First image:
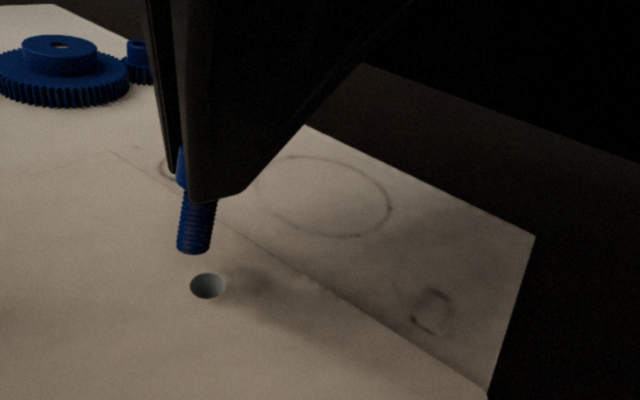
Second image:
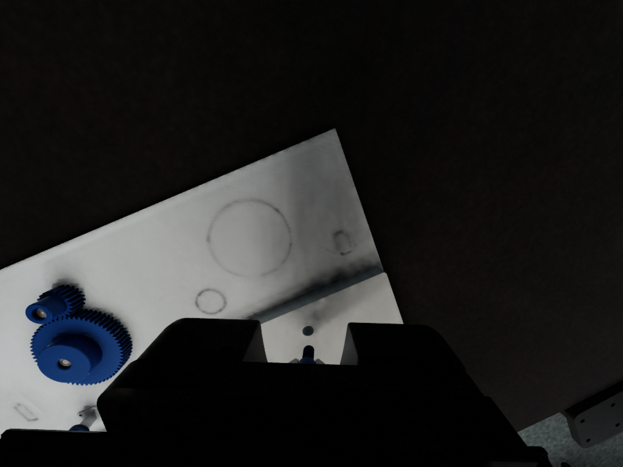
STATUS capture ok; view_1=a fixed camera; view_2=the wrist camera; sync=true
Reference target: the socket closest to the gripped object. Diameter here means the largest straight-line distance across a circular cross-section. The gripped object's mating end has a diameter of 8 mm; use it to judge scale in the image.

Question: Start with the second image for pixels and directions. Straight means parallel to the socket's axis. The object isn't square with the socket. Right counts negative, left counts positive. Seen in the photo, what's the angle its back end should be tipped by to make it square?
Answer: -8°
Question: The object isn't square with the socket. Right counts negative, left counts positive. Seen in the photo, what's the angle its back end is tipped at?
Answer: 8°
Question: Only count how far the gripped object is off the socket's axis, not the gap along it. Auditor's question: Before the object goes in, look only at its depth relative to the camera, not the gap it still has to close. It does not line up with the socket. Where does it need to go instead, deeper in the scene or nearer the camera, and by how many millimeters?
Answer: Nearer the camera, 4.2 mm
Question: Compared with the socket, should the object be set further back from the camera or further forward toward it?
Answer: Further forward
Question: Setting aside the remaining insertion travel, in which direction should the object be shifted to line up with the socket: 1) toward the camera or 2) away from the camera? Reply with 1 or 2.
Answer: 1
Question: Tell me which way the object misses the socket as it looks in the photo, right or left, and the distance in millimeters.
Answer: Left, 1.2 millimeters
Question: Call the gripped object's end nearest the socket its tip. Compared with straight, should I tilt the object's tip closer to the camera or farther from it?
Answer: Closer to the camera.
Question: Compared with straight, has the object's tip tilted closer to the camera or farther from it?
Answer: Farther from the camera.
